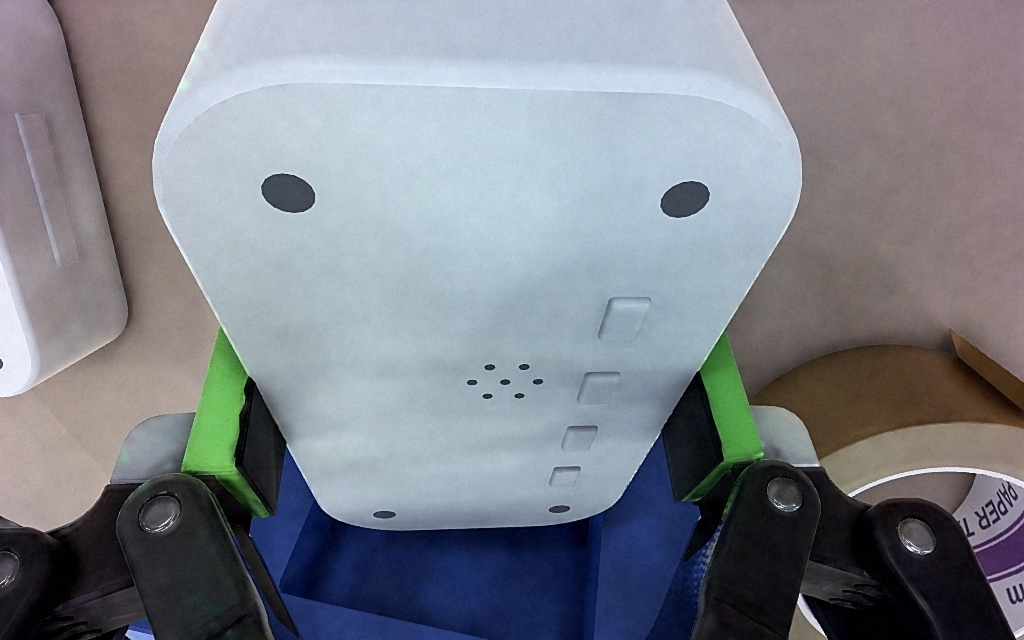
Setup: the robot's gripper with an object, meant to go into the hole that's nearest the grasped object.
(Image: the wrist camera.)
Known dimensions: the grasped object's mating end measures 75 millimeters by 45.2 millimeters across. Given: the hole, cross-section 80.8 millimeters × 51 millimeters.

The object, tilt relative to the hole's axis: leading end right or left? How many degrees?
Right, 1°
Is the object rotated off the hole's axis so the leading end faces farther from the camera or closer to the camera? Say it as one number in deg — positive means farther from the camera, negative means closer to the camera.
+6
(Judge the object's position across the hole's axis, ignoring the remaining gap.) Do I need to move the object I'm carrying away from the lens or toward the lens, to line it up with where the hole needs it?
I need to move it toward the lens.
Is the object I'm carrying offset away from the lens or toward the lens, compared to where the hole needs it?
It's offset away from the lens.
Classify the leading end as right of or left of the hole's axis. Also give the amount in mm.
Right, 3 mm
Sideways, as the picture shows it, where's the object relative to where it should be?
Too far right
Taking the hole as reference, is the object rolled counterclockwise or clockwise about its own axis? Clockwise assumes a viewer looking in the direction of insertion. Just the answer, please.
Counterclockwise
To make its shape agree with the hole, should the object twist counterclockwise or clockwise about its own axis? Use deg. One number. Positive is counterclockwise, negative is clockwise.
-14
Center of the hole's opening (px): (455, 528)
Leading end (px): (470, 452)
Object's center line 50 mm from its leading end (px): (474, 362)
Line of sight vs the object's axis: 24°
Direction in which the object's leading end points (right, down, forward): [-0.07, 0.59, 0.81]
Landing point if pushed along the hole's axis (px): (469, 460)
